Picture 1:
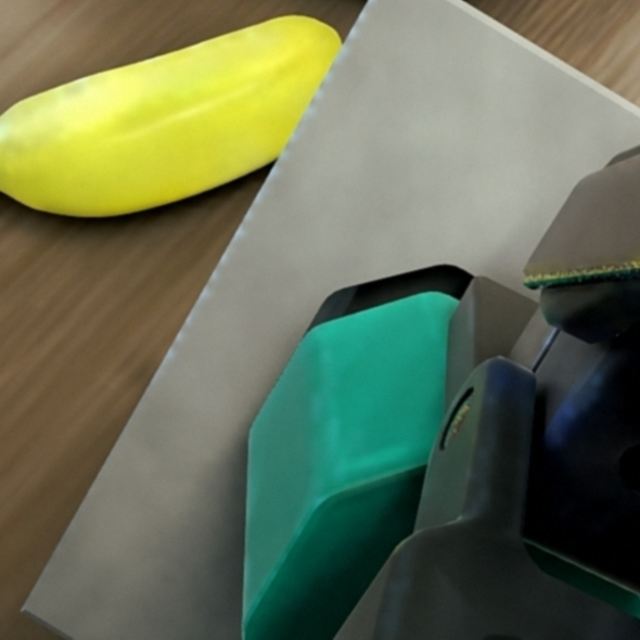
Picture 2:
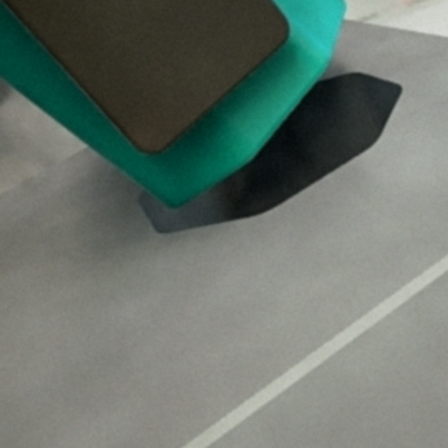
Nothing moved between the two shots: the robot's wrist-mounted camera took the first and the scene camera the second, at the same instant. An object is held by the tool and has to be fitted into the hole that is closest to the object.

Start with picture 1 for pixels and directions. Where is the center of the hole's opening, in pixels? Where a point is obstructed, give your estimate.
[426, 426]

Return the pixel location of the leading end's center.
[411, 440]

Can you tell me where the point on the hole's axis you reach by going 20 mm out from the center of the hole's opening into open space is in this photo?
[396, 469]

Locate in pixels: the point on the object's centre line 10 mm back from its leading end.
[421, 481]

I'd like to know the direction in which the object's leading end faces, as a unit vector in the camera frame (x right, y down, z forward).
[-0.22, -0.34, 0.92]

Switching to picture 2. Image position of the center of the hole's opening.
[269, 142]

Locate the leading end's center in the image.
[250, 97]

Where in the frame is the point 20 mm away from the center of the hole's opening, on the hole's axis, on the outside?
[208, 22]

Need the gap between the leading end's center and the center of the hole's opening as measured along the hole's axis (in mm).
7.4

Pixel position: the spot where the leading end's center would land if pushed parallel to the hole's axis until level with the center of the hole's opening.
[272, 140]

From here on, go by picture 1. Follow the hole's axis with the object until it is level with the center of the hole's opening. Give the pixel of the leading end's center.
[422, 425]

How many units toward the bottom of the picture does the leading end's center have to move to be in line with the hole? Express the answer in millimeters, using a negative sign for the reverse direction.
+0.1

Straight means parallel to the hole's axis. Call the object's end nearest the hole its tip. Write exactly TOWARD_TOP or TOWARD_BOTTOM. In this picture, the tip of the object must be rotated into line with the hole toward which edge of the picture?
TOWARD_BOTTOM

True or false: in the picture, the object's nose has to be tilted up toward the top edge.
False

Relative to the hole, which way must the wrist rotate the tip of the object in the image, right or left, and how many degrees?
Right, 16 degrees

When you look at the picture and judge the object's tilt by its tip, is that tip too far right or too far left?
The tip is too far left.

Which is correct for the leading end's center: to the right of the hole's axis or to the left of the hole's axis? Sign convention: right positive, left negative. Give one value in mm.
-0.6
